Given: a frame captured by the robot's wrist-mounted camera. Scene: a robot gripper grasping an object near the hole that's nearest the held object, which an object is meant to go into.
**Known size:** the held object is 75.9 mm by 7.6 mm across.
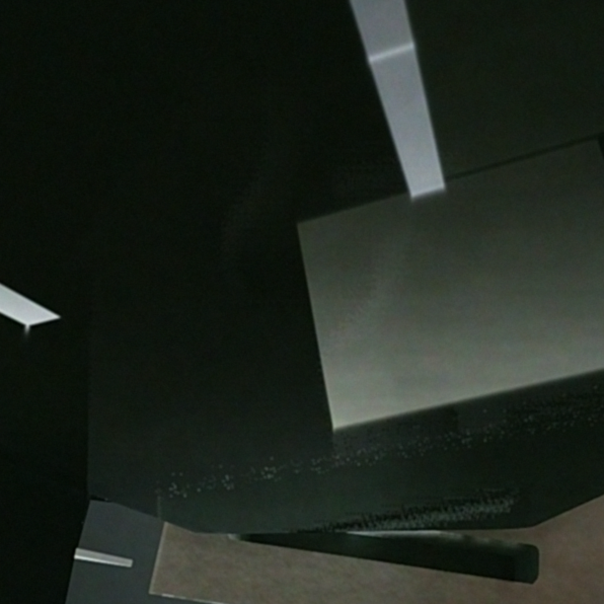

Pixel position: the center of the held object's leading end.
[363, 515]
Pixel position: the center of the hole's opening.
[379, 542]
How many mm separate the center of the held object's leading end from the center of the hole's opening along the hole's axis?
Hard to tell from nearly end-on: roughly 13 to 32 mm. A side view would settle it.
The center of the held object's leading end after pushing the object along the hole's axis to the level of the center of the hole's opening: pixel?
[364, 525]
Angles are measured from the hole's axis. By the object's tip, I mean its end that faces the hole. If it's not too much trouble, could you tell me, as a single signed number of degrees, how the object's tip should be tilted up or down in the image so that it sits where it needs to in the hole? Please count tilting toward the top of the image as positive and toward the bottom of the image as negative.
-1.7°
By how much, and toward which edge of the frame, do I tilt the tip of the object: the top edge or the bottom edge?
1.7° toward the bottom edge
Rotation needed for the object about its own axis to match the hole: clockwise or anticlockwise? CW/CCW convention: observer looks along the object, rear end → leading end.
Clockwise
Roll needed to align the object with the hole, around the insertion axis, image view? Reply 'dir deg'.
cw 9.0
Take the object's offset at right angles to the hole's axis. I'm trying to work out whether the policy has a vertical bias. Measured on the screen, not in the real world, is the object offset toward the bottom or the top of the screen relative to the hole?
Top
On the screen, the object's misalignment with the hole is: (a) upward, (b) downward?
(a) upward
